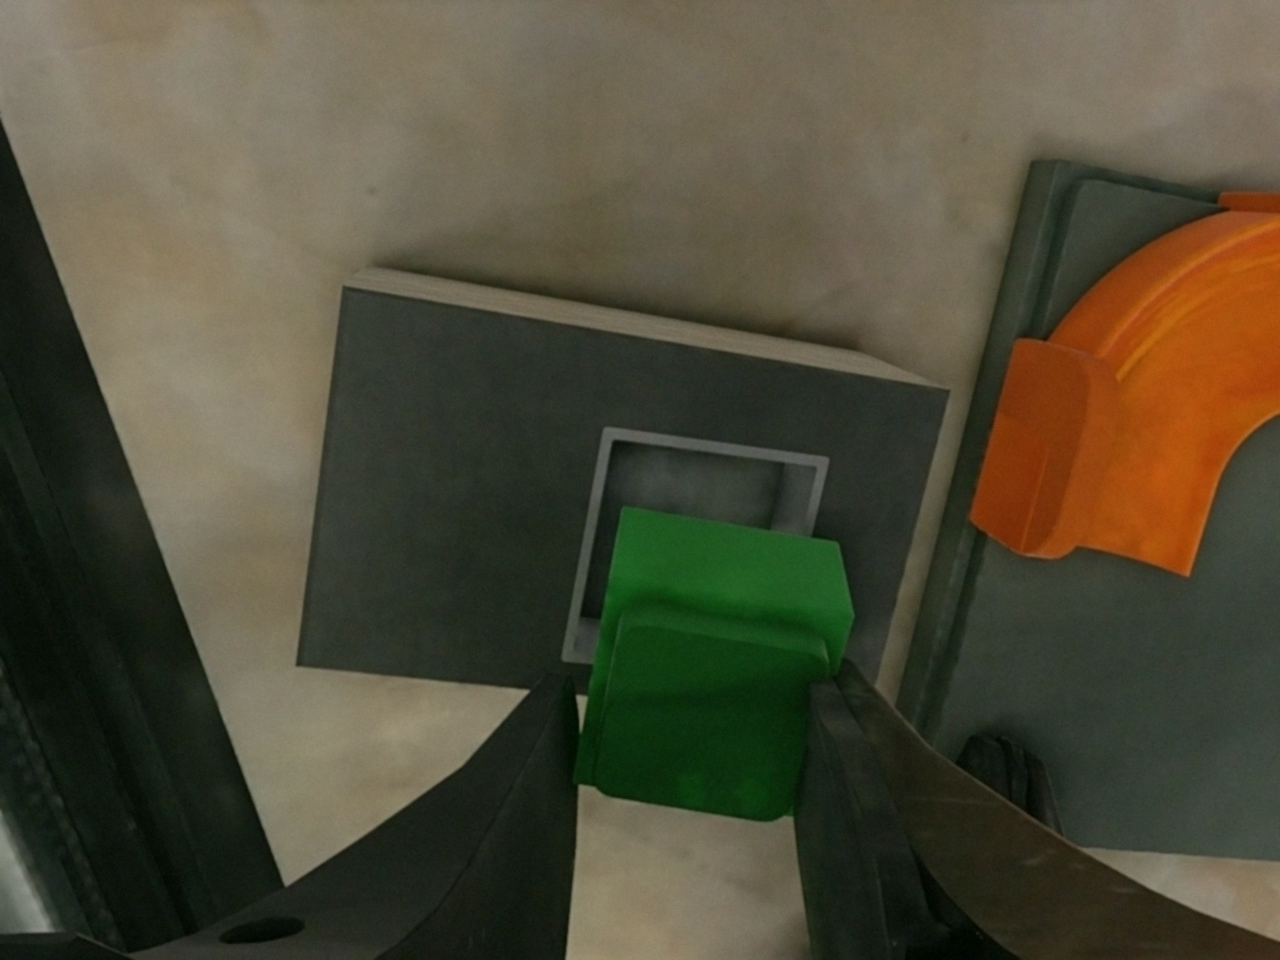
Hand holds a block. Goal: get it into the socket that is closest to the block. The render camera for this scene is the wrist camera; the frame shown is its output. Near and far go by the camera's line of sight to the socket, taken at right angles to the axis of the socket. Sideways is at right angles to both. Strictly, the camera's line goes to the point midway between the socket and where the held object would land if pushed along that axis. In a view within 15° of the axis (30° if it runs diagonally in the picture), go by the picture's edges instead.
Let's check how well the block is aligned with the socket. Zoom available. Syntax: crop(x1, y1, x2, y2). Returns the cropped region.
crop(470, 300, 960, 790)
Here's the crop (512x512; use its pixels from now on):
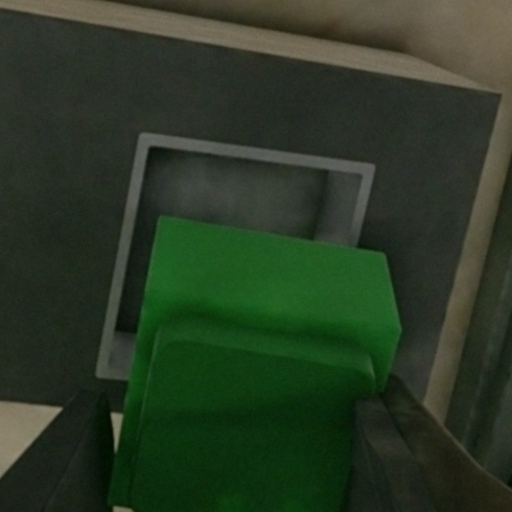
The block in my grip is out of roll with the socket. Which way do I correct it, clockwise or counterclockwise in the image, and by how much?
Clockwise, by 2°.
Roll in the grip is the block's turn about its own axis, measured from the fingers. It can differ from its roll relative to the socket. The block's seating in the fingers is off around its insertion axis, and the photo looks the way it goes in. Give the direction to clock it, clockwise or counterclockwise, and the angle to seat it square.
counterclockwise, 13°
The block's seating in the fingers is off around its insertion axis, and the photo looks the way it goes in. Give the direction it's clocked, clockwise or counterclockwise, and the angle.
clockwise, 13°
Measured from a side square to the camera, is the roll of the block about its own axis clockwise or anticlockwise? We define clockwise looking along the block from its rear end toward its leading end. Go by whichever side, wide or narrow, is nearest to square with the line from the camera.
Clockwise
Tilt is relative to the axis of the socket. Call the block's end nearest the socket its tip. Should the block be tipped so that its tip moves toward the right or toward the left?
Its tip should move toward the left.
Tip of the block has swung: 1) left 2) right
2
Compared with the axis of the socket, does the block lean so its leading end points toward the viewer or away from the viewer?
Toward
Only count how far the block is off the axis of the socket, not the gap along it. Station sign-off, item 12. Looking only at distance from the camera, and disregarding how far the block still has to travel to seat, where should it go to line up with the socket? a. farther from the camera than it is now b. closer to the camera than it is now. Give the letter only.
b
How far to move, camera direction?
5 mm toward the camera.
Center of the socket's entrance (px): (234, 271)
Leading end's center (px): (248, 334)
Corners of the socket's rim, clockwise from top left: (148, 141), (363, 174), (313, 390), (107, 367)
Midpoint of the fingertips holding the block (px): (238, 367)
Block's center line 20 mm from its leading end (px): (250, 424)
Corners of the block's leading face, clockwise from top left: (159, 211), (384, 249), (329, 447), (122, 412)
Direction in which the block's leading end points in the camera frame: [0.04, -0.42, 0.91]
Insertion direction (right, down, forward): [-0.16, -0.25, 0.95]
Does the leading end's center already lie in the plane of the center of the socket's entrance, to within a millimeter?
No
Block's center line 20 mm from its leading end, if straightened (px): (285, 398)
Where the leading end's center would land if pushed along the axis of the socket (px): (235, 312)
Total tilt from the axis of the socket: 15°
